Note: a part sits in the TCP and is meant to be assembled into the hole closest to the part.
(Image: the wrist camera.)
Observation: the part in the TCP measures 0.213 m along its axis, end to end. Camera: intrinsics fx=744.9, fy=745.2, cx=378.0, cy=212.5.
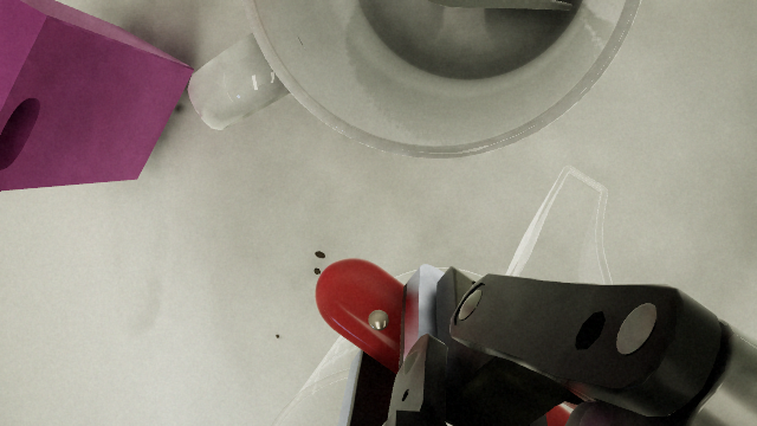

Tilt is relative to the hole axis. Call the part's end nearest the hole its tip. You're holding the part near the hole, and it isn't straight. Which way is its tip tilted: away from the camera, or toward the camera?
away

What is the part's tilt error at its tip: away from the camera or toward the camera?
The tip is off by 2.3° away from the camera.

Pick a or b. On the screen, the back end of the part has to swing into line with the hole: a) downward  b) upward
b

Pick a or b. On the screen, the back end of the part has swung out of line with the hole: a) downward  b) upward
a

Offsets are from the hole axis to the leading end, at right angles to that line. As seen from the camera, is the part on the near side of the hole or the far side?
far

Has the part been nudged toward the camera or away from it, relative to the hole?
Away from it
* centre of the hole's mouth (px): [15, 134]
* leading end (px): [321, 272]
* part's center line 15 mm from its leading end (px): [373, 310]
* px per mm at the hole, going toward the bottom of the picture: 4.4
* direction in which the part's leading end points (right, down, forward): [-0.81, -0.58, 0.08]
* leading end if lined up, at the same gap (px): [306, 299]
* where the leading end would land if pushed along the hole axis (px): [37, 111]
